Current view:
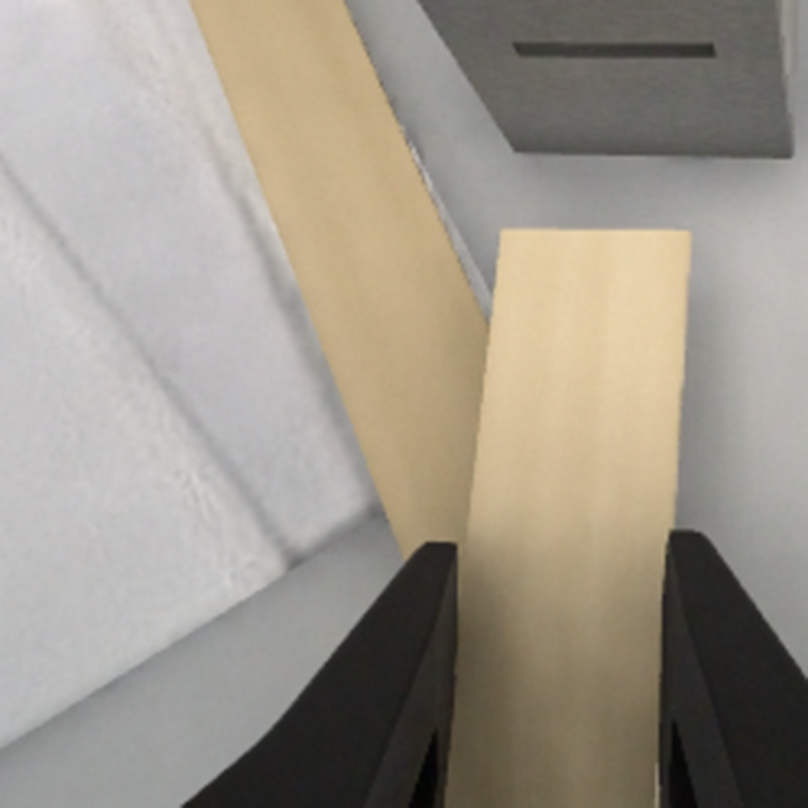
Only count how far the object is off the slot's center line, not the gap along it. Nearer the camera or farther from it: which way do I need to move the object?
Nearer the camera.
